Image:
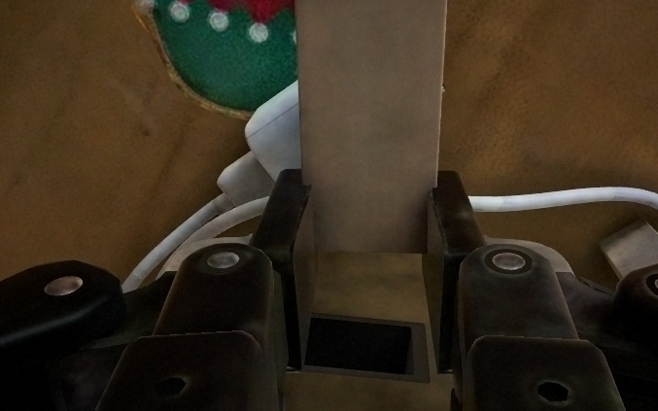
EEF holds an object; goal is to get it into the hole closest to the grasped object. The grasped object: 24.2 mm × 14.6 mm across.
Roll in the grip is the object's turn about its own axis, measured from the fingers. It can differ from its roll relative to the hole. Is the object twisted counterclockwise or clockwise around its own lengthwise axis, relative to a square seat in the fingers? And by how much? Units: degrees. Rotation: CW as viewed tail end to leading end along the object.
3° clockwise

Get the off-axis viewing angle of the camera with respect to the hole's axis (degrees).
54

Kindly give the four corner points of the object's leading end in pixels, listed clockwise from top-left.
[315, 220], [430, 223], [433, 254], [304, 251]

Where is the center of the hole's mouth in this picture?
[351, 343]

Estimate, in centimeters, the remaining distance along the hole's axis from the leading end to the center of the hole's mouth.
2.78 cm

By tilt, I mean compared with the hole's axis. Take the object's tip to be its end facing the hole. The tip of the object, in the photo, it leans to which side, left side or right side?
right

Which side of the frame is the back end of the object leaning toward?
Left

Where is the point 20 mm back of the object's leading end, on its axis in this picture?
[371, 138]

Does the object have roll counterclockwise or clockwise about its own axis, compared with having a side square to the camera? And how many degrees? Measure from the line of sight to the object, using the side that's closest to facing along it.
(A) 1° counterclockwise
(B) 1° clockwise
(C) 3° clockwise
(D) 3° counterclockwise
C

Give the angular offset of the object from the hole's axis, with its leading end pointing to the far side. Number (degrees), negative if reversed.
0

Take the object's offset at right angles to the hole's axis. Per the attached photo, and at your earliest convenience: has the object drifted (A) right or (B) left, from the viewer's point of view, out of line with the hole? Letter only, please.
A

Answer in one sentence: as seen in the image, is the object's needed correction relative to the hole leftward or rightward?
Its needed correction is leftward.

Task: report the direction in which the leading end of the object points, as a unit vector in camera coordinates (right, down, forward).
[-0.01, 0.91, 0.42]

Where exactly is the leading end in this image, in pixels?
[370, 236]

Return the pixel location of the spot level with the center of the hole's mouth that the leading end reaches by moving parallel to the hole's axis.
[358, 351]

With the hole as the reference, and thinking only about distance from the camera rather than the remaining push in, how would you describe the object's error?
Closer to the camera than the target

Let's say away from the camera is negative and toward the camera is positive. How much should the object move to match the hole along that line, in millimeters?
-2.4 mm

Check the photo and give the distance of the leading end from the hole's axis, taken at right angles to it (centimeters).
0.30
